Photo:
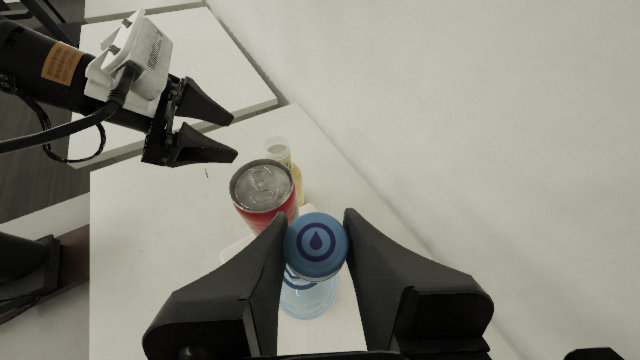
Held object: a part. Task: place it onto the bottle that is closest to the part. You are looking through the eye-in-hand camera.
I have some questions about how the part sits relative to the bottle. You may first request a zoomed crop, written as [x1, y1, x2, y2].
[260, 180, 380, 300]
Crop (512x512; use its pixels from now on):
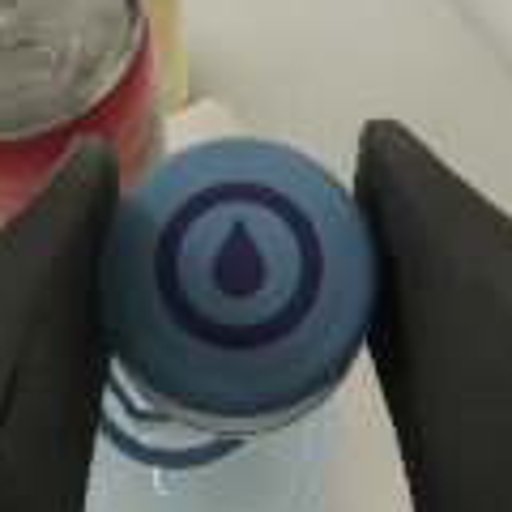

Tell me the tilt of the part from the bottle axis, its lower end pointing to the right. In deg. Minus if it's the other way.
0

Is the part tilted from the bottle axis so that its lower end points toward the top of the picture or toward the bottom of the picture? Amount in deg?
Up, 1°

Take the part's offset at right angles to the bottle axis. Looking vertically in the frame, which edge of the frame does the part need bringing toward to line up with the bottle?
The top edge

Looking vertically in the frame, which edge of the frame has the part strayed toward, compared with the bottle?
The bottom edge
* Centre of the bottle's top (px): x=176, y=336
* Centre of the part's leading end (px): x=237, y=294
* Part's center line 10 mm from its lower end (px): x=238, y=270
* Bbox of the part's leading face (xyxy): [107, 173, 366, 437]
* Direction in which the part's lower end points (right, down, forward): [-0.03, 0.55, 0.83]

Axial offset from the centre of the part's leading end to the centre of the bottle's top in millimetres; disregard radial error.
Hard to tell when looking along the axis: probably 28 to 43 mm. A look from the side would settle it.
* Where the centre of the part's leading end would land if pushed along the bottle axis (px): x=235, y=351
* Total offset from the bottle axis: 9.3 mm
